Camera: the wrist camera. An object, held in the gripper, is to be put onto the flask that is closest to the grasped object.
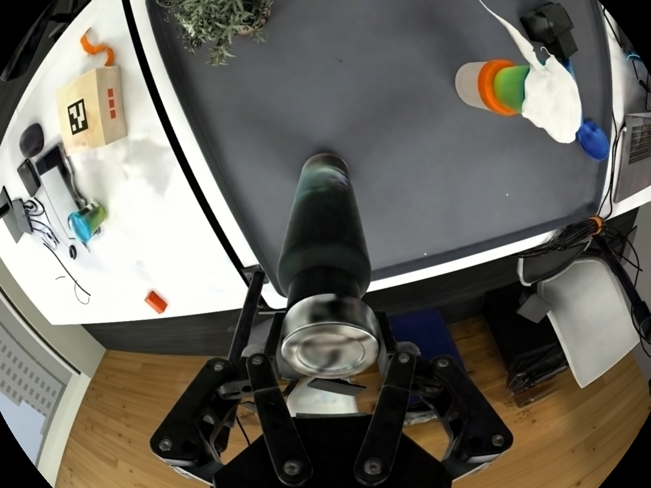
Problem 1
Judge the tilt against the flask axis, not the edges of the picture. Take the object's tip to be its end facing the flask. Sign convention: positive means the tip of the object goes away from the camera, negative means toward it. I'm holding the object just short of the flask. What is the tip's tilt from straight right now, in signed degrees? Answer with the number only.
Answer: 5

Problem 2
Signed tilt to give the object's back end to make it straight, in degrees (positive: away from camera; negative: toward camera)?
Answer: +5°

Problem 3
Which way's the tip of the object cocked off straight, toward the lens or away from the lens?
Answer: Away

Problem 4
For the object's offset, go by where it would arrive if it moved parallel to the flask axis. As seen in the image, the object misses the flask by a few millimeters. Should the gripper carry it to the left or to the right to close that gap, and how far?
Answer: To the left, 4 mm
